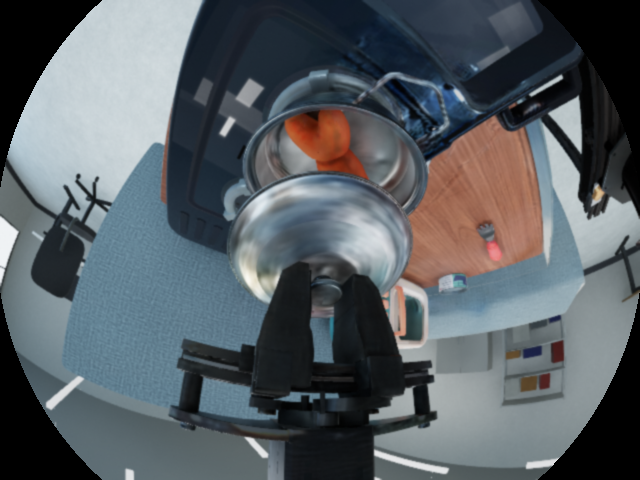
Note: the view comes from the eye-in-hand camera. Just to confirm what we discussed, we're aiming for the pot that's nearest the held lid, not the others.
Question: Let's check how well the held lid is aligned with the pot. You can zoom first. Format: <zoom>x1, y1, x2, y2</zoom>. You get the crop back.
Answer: <zoom>210, 80, 530, 400</zoom>
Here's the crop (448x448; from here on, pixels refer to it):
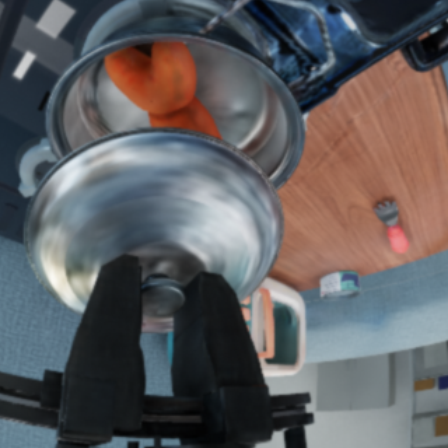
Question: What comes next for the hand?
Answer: Swing the held lid's rear end 8.0 deg left and 25.3 deg away from the camera, pivoting on its leading end. Move the held lid 1.4 mm right and 13.7 mm towards the camera. Then guide it straight in.
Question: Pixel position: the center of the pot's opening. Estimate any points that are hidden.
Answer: (172, 151)
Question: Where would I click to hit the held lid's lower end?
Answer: (156, 252)
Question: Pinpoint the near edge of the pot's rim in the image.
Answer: (186, 37)
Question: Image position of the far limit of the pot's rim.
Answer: (164, 214)
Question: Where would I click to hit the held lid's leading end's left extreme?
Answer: (27, 247)
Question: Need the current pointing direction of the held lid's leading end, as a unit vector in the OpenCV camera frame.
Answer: [-0.05, -0.60, 0.80]
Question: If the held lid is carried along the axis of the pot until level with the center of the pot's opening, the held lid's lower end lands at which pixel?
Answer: (166, 172)
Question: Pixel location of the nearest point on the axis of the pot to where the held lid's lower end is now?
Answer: (162, 236)
